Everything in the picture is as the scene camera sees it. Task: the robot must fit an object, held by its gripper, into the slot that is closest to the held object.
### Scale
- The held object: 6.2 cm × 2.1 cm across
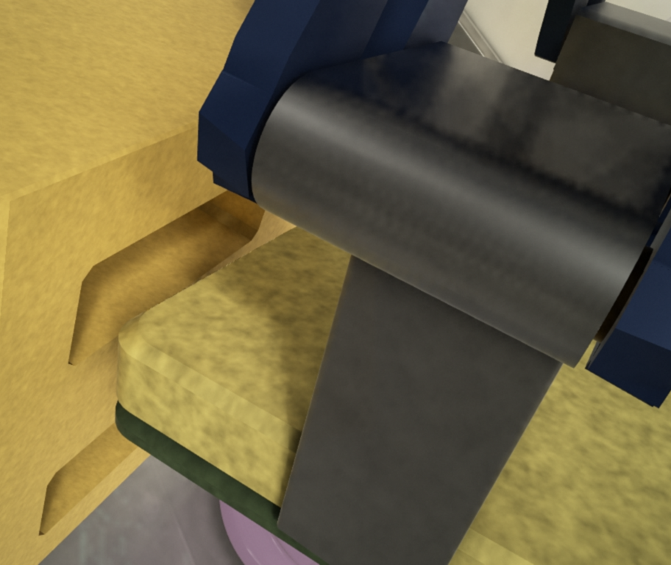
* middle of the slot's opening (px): (190, 250)
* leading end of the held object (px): (217, 304)
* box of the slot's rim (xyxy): [66, 158, 283, 372]
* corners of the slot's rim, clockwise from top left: (83, 271), (283, 158), (255, 237), (66, 372)
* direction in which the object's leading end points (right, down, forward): [-0.84, -0.40, 0.37]
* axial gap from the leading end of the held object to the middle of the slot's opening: 10.0 mm
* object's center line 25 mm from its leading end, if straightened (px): (325, 373)
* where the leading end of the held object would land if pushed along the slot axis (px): (176, 278)
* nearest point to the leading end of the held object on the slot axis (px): (231, 276)
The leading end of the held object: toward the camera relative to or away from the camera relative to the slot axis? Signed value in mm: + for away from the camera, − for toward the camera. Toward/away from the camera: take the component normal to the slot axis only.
2.1
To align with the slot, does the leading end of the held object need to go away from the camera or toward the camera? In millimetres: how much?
2.1 mm toward
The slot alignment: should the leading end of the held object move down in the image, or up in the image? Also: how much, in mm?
6.2 mm up
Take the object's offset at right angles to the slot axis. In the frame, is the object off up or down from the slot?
down
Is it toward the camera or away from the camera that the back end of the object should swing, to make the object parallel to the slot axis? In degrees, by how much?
10 degrees away
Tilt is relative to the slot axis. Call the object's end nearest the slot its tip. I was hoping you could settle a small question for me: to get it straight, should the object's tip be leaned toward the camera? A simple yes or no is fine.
Yes
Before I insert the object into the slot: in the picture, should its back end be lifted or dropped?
Dropped
